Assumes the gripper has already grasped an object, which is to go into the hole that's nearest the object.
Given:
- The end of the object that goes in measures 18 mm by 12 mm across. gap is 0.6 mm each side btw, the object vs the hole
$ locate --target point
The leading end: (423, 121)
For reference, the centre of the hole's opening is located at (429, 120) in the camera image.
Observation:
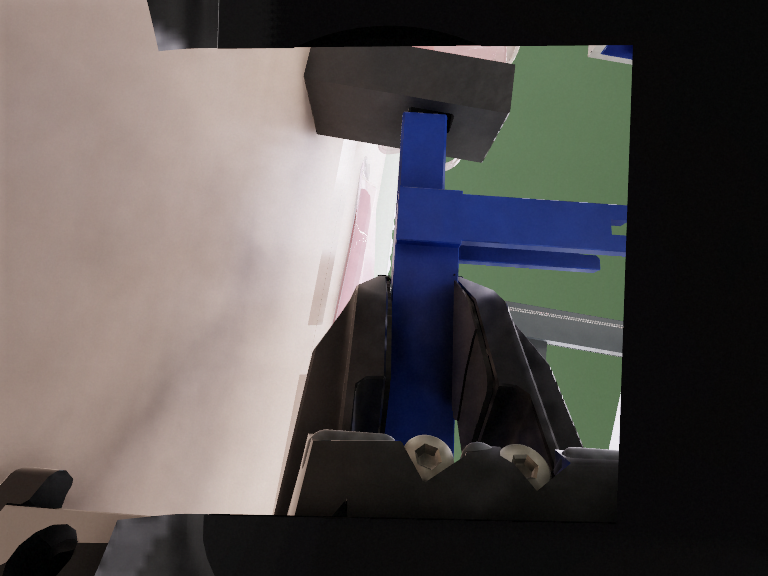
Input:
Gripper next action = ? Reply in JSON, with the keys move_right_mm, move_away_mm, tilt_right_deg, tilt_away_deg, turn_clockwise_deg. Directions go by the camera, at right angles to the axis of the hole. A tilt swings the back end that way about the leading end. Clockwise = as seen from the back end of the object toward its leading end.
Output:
{"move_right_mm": 2.3, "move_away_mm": 3.9, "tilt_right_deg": -6, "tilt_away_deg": 1, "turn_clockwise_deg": 2}
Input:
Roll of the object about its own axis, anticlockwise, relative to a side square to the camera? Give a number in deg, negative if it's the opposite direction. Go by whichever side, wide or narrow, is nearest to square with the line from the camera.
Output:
-4.5
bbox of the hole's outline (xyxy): [405, 106, 454, 134]
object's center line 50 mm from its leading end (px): (417, 233)
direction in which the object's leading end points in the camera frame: [0.07, -0.97, 0.23]
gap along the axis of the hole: 3.5 mm
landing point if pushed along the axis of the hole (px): (424, 113)
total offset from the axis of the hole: 4.5 mm
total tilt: 5.7°
